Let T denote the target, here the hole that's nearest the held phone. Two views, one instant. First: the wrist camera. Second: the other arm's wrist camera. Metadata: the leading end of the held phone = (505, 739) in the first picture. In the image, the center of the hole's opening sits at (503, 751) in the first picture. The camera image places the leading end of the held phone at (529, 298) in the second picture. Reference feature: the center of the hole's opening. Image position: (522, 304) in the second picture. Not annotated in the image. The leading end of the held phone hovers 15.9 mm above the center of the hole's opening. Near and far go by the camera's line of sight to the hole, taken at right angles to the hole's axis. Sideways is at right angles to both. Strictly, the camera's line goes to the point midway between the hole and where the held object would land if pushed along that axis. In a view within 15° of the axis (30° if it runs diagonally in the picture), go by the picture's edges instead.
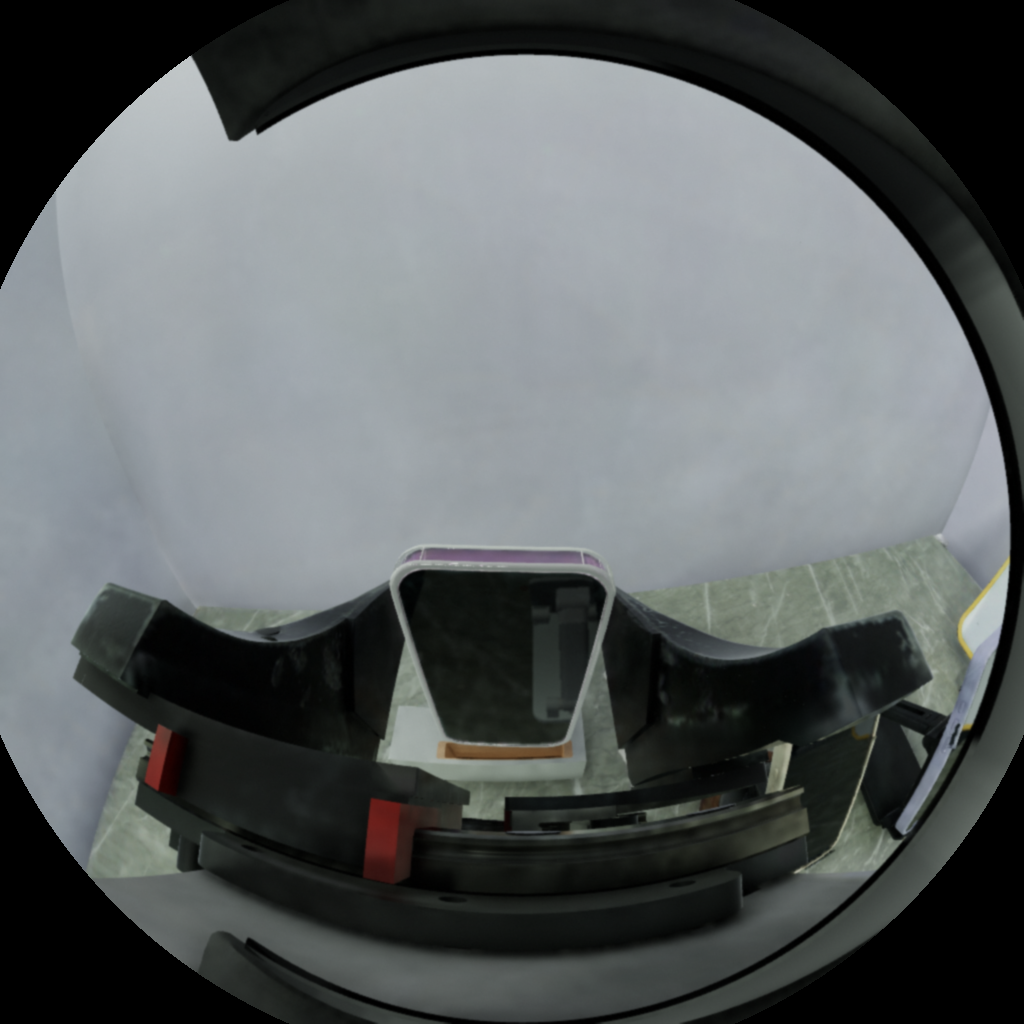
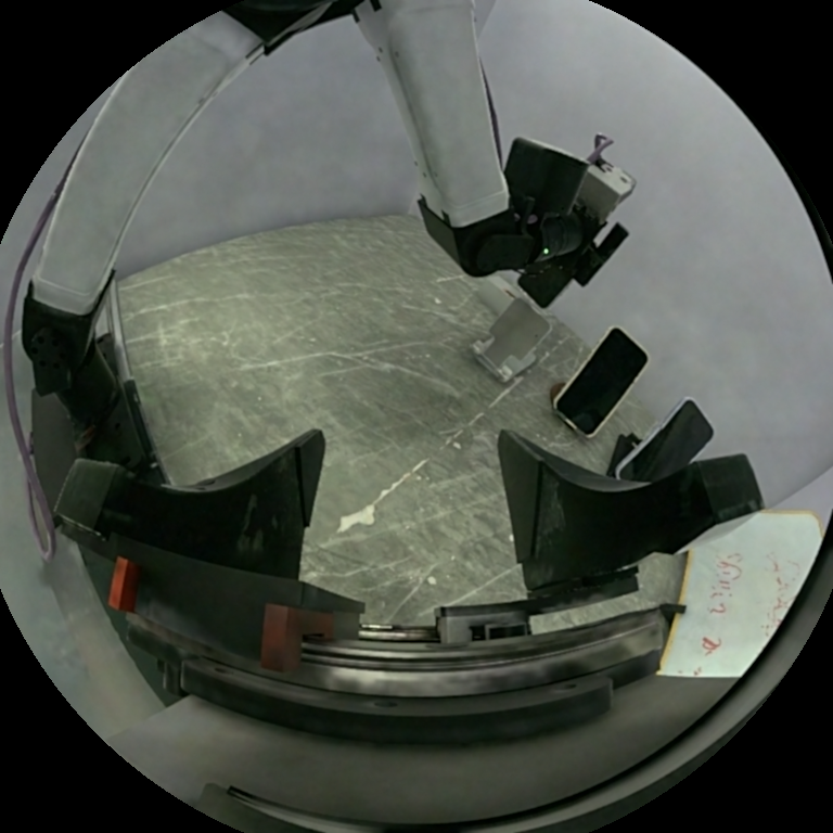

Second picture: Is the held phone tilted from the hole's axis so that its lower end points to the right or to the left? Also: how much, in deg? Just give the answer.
Left, 5 deg

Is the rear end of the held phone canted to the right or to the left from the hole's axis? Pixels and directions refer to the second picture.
Right

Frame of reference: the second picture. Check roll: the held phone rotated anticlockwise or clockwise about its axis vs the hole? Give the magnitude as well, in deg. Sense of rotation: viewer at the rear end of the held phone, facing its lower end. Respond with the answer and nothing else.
Clockwise, 1 deg

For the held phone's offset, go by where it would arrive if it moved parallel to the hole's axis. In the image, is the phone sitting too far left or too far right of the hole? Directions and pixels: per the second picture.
Right

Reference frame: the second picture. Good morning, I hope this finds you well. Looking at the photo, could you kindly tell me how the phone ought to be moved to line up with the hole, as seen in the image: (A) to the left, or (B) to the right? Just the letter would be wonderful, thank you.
A
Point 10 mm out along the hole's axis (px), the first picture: (501, 746)
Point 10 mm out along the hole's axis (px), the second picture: (525, 299)
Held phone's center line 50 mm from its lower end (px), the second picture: (546, 277)
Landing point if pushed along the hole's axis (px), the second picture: (524, 305)
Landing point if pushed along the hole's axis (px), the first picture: (508, 748)
